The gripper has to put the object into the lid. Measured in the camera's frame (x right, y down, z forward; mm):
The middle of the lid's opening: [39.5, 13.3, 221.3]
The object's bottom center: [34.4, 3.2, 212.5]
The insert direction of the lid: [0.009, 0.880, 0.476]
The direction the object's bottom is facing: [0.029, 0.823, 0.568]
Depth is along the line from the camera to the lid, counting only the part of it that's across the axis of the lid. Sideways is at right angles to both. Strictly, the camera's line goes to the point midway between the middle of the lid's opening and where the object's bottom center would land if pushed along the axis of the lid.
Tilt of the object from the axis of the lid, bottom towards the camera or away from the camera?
Away
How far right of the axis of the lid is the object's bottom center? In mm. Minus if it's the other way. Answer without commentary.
-4.3
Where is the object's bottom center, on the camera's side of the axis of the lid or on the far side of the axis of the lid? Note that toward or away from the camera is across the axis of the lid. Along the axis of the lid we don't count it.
Camera's side
